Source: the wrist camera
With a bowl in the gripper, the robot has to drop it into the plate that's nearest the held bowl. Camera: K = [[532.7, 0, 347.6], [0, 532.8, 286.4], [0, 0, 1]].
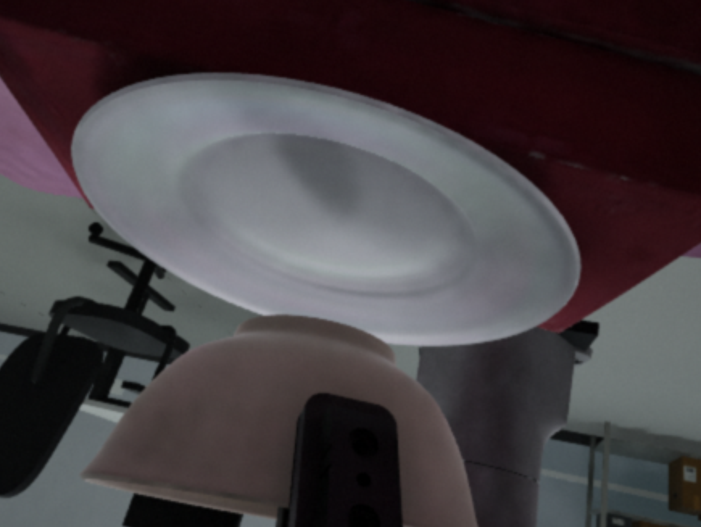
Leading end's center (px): (315, 347)
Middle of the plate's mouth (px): (318, 259)
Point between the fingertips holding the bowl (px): (339, 445)
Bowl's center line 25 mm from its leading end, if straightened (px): (296, 418)
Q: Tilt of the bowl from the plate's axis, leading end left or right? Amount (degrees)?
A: 4° left
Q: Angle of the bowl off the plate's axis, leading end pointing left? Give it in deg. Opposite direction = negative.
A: +4
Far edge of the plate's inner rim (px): (302, 325)
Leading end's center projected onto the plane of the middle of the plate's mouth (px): (338, 265)
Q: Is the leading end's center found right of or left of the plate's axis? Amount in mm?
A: 7.9 mm right
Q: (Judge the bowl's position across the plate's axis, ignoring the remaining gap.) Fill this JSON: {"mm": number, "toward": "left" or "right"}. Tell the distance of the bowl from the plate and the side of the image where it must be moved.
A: {"mm": 7.9, "toward": "left"}
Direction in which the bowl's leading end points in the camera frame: [0.15, -0.89, 0.43]
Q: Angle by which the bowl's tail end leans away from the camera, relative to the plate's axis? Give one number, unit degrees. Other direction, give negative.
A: -3
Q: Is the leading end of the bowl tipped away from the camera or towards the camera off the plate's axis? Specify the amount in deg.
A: 3° away
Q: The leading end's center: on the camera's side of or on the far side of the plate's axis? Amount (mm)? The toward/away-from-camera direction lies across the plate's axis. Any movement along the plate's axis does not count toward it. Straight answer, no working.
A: 0.4 mm to the far side
